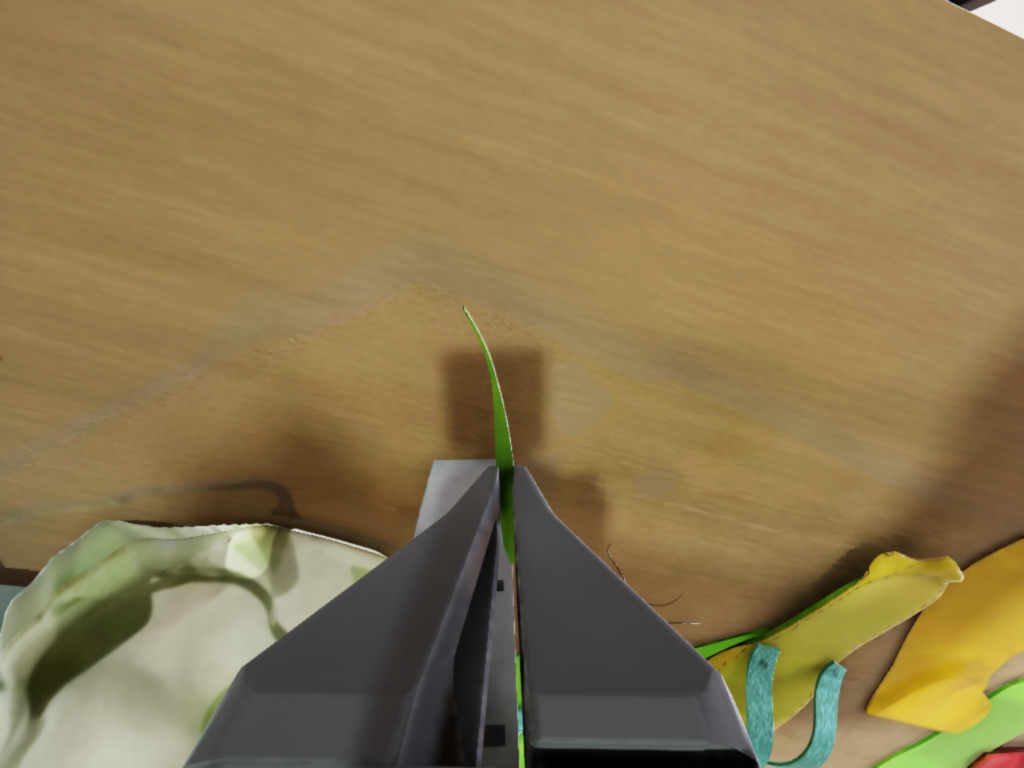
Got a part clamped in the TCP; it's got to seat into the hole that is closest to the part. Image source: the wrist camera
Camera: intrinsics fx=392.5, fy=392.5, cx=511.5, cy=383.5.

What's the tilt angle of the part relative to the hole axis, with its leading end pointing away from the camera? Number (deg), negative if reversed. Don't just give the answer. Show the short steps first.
Leading end at (513, 560)
50 mm back along its center line: (497, 423)
If it were straight, that would be at (514, 421)
The difference has a component of 1.1 px towards the camera
At about 1.86 px/mm, that's 1.1 / 1.86 = 0.6 mm
Its back end leans asin(0.6 / 50) = 1° that way, so its leading end points away from the camera
Answer: 1
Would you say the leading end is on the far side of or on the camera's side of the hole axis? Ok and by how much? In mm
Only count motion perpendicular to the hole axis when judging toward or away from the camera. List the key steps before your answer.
Leading end at (513, 560), hole at (492, 585)
Gap along the axis ≈ 12.4 mm
Pushed straight in, it lands at (513, 588)
Its miss has a component of 3.2 px towards the camera
Scale that way ≈ 2.65 px/mm
Offset = 3.2 / 2.65 = 1.2 mm
Answer: 1.2 mm to the camera's side
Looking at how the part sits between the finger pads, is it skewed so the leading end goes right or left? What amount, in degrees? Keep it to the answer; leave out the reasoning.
4° right
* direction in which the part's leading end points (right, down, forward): [0.09, 0.91, 0.41]
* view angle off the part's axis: 42°
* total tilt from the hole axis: 5°
